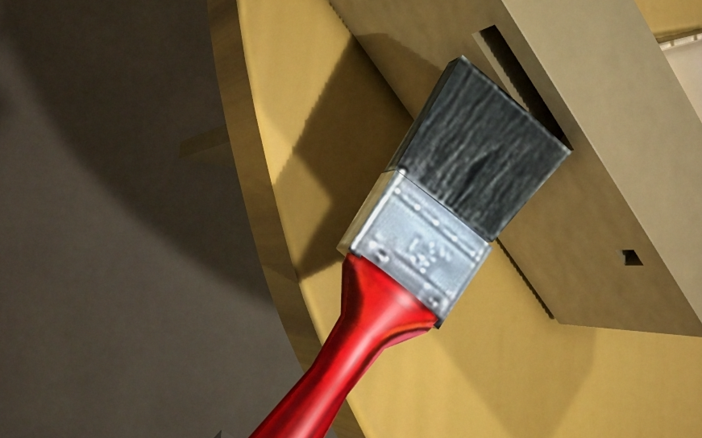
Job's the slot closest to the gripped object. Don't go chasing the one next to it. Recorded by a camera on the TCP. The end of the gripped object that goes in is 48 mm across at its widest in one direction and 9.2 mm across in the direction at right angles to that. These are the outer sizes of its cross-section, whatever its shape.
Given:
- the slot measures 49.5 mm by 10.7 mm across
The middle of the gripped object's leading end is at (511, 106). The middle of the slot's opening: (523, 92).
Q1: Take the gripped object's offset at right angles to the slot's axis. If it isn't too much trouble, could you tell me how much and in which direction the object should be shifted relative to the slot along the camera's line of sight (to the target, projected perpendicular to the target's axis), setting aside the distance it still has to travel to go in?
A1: 0.8 mm toward the camera
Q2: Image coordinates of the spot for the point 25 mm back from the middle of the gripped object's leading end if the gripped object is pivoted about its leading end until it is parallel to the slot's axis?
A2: (469, 155)
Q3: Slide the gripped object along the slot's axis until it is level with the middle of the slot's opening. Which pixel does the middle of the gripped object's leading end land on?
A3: (522, 93)
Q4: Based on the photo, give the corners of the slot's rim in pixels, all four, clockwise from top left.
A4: (471, 34), (495, 24), (574, 150), (549, 154)
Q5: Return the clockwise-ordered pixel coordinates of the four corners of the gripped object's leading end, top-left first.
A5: (449, 60), (463, 53), (572, 151), (555, 155)
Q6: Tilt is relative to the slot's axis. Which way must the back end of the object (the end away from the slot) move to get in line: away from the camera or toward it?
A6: Toward it
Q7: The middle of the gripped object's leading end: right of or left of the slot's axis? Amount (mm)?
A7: 0.2 mm left
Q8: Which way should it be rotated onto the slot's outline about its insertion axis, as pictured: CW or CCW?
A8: CW
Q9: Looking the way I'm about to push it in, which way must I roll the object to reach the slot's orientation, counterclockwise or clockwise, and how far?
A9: Clockwise, 9°.
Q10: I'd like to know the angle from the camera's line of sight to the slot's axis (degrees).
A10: 48
